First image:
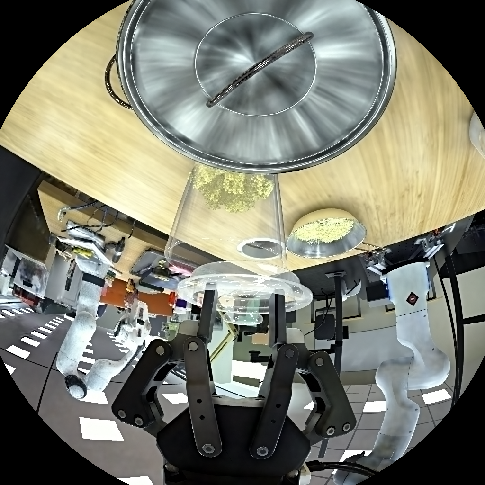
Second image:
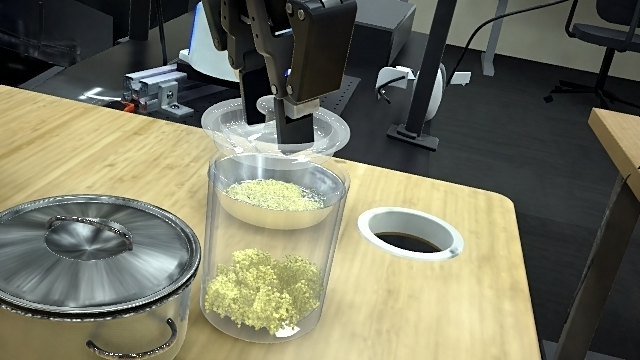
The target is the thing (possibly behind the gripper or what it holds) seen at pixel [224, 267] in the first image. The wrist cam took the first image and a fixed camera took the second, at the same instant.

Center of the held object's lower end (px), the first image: (245, 282)
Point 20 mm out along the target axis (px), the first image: (222, 295)
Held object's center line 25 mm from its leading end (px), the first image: (242, 317)
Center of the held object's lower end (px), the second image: (274, 145)
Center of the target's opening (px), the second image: (280, 168)
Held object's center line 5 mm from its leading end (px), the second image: (275, 137)
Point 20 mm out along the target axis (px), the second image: (285, 137)
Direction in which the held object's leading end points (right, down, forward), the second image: [-0.11, 0.89, 0.43]
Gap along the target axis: 9.0 mm
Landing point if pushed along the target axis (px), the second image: (272, 158)
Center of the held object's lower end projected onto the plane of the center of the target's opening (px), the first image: (245, 270)

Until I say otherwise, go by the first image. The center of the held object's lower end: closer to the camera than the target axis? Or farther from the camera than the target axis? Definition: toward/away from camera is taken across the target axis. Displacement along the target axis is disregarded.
Farther

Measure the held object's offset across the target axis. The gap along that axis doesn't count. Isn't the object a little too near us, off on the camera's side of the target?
No

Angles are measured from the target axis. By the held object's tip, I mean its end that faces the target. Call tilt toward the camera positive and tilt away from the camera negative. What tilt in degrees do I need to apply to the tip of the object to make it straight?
+3.4°

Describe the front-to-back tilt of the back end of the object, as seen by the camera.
Leaning toward the camera

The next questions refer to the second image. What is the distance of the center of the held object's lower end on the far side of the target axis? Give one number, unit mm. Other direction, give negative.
14.1
